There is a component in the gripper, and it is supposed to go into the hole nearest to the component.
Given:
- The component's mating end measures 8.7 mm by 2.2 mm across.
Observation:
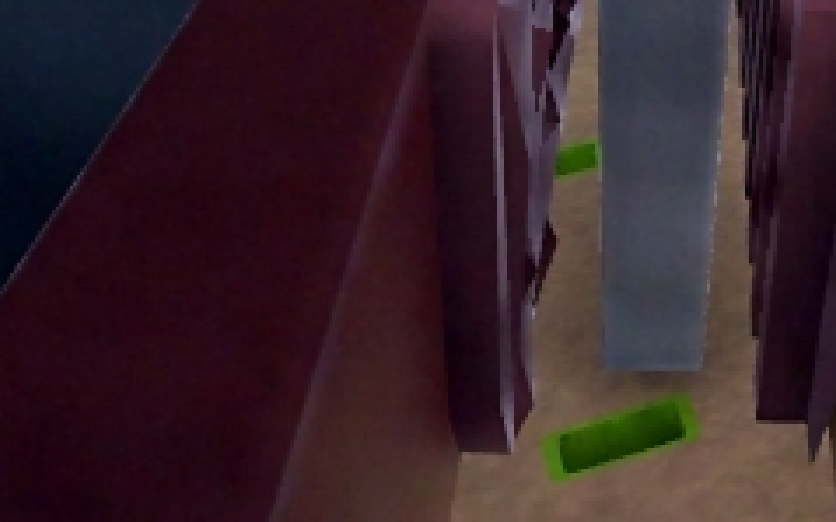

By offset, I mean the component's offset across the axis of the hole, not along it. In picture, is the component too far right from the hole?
Yes
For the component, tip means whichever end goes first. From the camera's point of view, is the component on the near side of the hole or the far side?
The far side.
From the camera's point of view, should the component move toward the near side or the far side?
Toward the near side.
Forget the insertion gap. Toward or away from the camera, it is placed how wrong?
Too far away from the camera
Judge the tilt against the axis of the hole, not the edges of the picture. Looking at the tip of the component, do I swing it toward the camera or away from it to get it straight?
Toward
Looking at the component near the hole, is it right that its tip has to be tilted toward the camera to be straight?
Yes
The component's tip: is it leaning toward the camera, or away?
away
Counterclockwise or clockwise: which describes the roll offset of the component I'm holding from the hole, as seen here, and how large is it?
Clockwise, 14.6°.
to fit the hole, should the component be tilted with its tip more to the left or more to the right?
right
